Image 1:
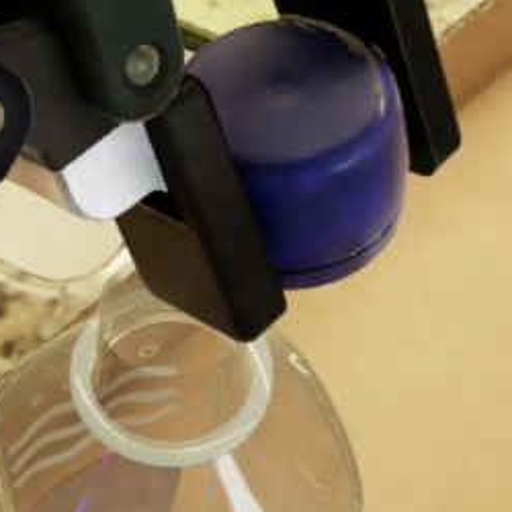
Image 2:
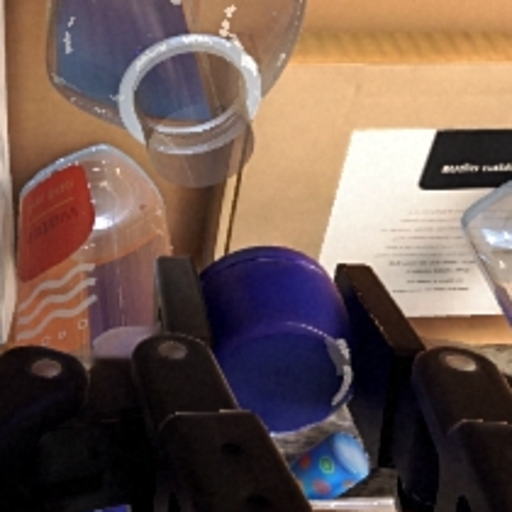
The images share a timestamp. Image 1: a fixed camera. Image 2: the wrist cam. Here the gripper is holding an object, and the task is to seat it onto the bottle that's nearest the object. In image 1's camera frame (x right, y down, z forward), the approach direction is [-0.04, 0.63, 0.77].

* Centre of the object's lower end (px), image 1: (293, 204)
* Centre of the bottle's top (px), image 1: (173, 309)
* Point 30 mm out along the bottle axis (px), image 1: (175, 188)
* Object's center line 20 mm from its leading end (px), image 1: (281, 98)
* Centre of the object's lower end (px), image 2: (259, 303)
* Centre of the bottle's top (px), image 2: (201, 147)
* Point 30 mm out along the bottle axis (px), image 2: (224, 247)
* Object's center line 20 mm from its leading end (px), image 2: (277, 378)
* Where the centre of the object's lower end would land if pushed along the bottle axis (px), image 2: (231, 195)
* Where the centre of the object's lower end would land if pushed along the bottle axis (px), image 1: (276, 332)
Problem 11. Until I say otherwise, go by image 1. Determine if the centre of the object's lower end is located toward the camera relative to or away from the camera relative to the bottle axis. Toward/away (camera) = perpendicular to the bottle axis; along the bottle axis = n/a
Toward
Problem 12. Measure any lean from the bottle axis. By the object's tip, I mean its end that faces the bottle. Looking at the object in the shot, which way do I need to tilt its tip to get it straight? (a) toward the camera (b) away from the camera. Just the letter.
b
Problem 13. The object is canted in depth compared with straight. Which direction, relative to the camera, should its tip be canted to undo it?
Away from the camera
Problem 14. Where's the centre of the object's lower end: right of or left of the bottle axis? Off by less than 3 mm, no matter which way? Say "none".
Right
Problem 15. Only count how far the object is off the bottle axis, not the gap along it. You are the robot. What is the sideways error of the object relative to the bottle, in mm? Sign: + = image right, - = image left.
+16.0 mm
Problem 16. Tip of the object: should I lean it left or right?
Left.
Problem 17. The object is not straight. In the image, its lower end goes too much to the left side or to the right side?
right
